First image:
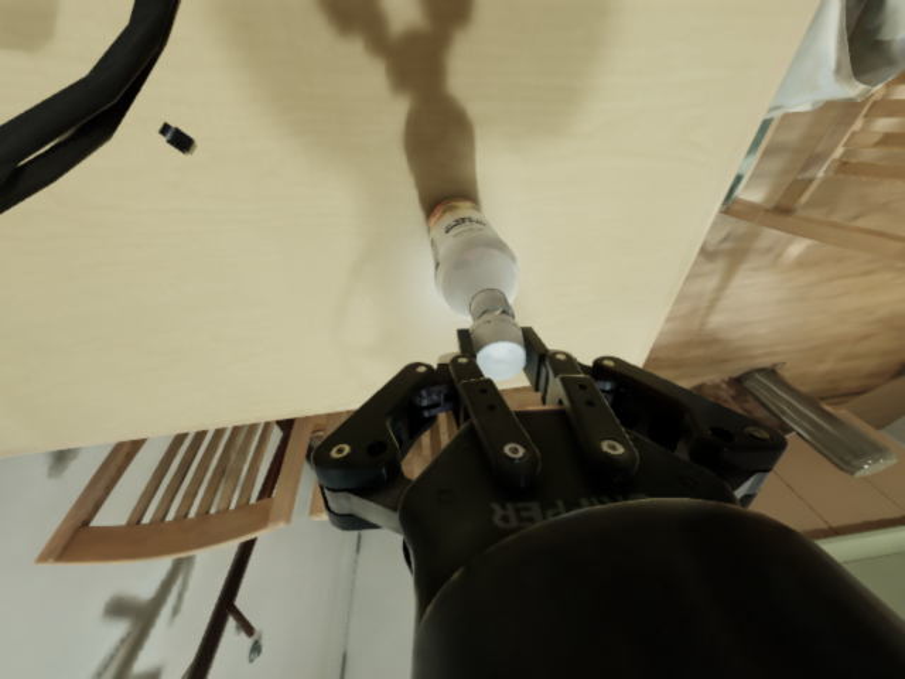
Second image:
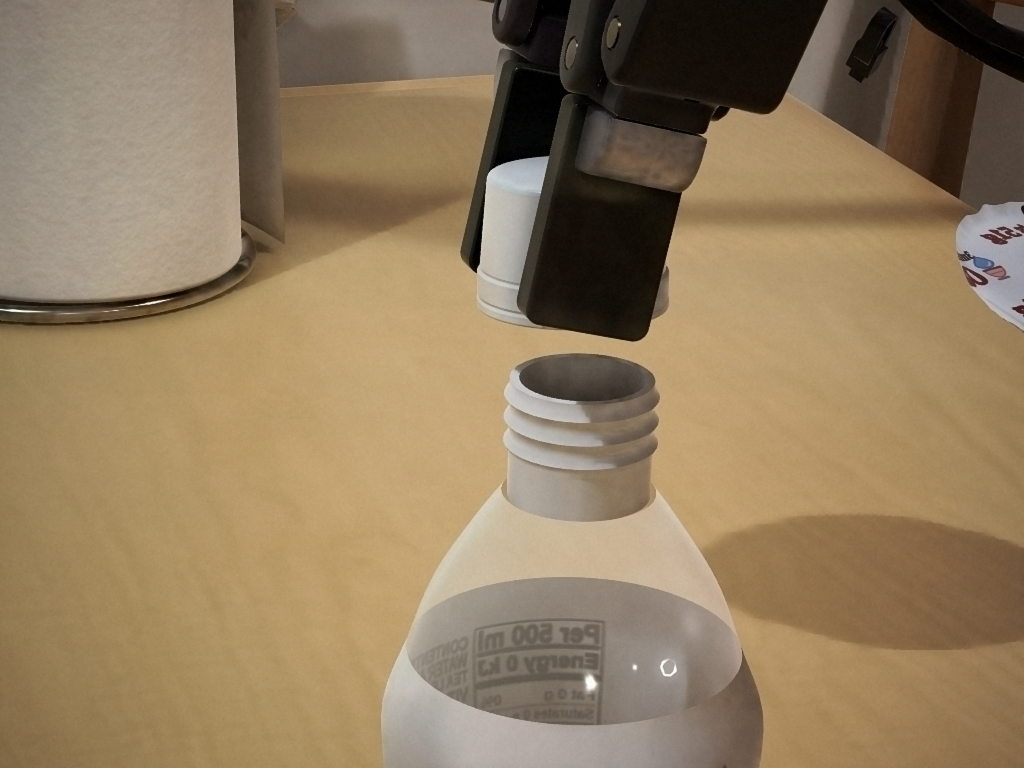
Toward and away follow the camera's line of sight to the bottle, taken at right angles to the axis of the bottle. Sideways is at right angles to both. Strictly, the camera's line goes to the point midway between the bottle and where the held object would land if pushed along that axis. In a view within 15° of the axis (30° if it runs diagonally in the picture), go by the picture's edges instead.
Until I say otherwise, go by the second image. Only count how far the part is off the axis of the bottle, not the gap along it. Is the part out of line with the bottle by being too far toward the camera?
No
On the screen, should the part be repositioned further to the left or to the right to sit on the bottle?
It should be repositioned further to the right.
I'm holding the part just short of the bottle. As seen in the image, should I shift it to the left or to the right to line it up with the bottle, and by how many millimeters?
To the right, 2.0 mm
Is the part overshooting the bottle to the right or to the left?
left
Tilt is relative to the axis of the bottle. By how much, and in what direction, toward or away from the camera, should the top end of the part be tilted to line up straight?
4° toward the camera
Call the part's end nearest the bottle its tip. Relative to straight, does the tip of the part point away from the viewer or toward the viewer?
toward
